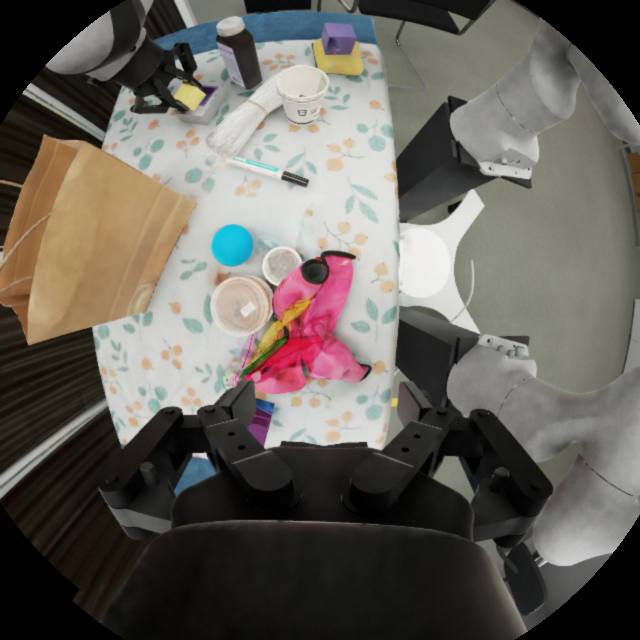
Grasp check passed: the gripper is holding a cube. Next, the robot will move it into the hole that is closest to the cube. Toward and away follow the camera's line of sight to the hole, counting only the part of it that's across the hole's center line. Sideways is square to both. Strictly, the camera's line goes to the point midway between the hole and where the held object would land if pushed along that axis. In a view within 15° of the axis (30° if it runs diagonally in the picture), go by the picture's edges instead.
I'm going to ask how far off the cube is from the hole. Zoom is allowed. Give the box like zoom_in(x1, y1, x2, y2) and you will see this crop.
zoom_in(140, 50, 240, 150)
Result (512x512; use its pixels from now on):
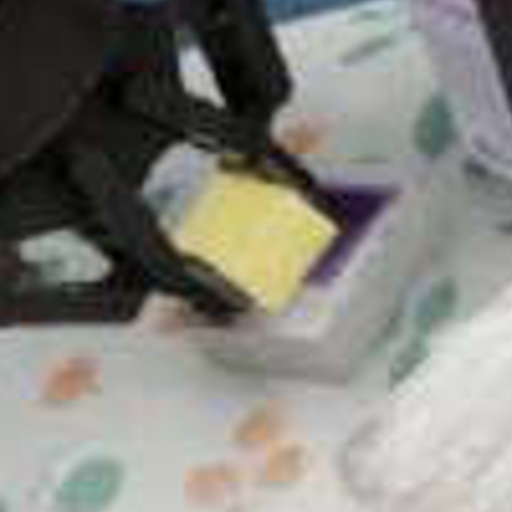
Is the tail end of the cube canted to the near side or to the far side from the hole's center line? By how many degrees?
near side, 4°
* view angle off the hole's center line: 47°
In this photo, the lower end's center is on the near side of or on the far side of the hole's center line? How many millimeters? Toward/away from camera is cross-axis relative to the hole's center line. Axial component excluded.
Can't tell exactly from this view: probably between 16.0 mm to the near side and 3.0 mm to the near side. A closer look or another angle would help.
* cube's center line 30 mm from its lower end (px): [230, 225]
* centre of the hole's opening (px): [310, 230]
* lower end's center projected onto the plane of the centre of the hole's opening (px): [277, 266]
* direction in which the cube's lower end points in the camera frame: [0.07, -0.31, 0.95]
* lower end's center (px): [273, 259]
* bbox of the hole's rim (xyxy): [235, 186, 386, 277]
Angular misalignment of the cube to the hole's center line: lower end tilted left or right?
right
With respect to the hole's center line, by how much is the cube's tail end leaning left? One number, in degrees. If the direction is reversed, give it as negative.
10
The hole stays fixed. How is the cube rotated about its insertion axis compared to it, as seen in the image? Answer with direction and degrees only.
clockwise 10 degrees
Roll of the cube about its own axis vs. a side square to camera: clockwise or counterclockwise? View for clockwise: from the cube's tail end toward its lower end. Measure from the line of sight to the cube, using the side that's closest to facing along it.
counterclockwise
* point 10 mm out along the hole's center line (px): [300, 214]
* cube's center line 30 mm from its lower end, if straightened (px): [241, 213]
